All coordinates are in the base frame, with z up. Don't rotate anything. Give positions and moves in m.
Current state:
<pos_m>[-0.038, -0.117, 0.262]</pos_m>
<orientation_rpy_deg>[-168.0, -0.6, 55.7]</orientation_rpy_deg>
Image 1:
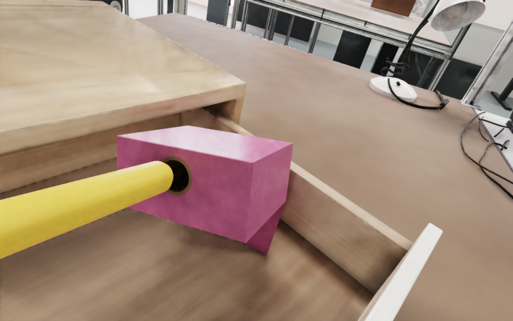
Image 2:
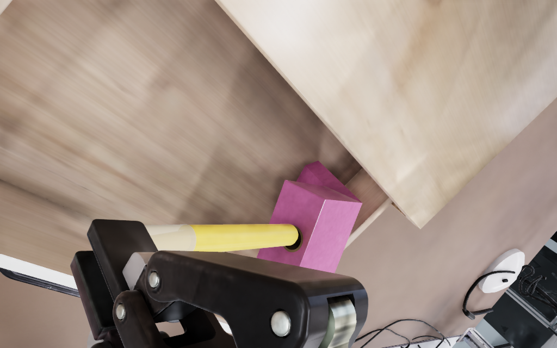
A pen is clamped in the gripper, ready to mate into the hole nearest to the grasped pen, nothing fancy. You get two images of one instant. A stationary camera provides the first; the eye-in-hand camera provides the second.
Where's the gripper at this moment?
[-0.038, -0.117, 0.262]
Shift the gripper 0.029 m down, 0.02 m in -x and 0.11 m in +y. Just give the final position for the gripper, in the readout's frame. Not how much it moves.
[-0.058, -0.007, 0.233]
